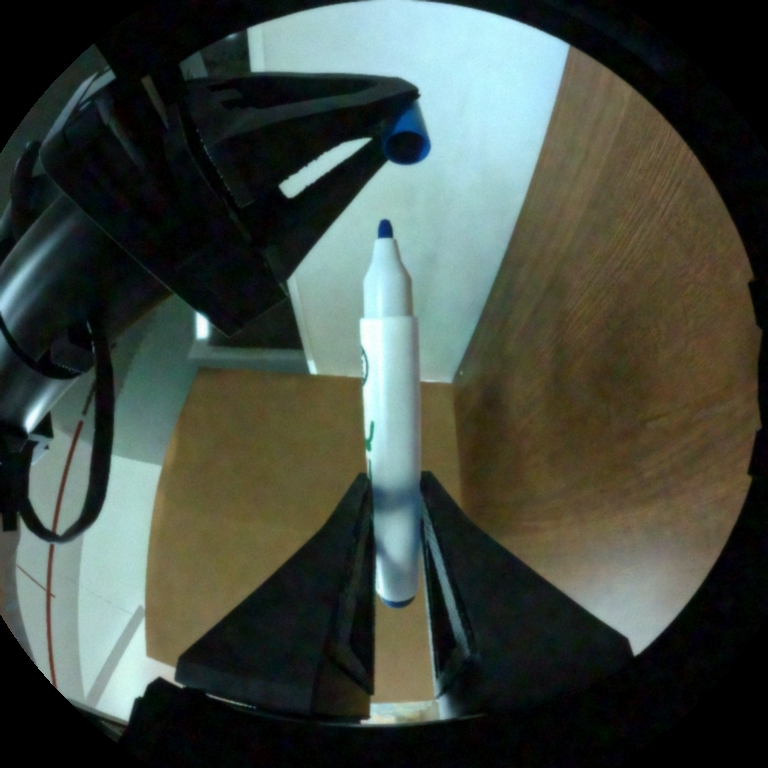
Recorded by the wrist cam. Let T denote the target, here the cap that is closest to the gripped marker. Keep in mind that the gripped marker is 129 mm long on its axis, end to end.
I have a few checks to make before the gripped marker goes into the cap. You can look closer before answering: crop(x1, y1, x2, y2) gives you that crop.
crop(270, 60, 510, 300)
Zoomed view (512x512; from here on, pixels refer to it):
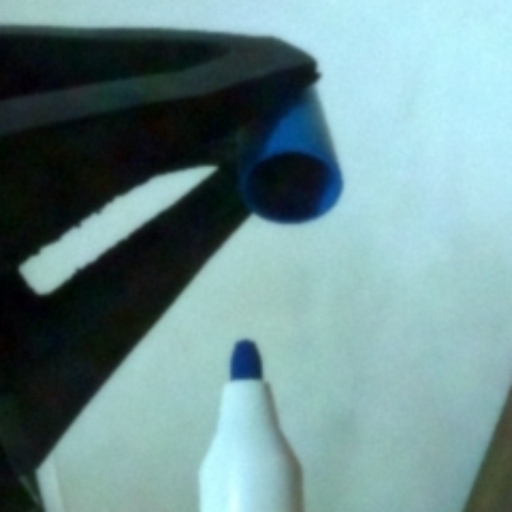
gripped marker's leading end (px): (245, 338)
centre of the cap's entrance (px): (291, 187)
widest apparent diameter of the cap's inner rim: 92 px
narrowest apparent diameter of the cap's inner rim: 68 px
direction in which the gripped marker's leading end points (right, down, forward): [-0.04, -0.98, -0.18]
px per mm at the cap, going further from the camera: 5.1
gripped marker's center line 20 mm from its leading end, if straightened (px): (251, 468)
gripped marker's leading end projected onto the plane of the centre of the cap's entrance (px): (238, 210)

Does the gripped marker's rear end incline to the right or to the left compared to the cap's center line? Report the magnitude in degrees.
left, 2°

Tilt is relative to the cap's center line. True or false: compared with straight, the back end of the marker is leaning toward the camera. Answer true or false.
false

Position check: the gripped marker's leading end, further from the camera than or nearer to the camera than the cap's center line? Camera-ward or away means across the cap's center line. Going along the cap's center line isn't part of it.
further

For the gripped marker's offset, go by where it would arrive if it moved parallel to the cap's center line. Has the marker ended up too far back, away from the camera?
Yes
